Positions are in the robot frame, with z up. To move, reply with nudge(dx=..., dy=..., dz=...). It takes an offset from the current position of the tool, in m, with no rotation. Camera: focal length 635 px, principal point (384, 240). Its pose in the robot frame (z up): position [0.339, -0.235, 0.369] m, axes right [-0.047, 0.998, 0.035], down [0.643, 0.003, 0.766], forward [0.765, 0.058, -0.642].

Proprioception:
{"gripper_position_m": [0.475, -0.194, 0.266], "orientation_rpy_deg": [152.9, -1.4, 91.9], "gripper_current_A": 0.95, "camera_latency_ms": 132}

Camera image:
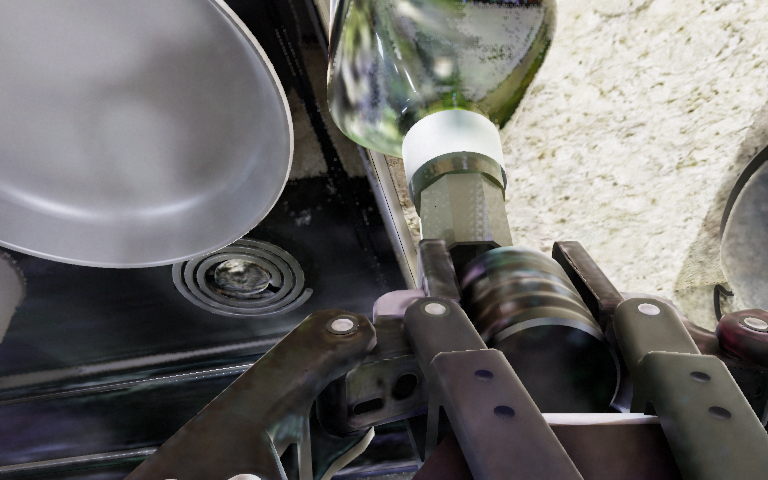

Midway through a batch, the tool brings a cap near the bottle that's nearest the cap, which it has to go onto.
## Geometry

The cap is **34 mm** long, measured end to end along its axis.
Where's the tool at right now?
[0.475, -0.194, 0.266]
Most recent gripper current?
0.95 A
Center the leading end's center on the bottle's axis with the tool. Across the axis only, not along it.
nudge(dx=0.010, dy=-0.006, dz=0.000)
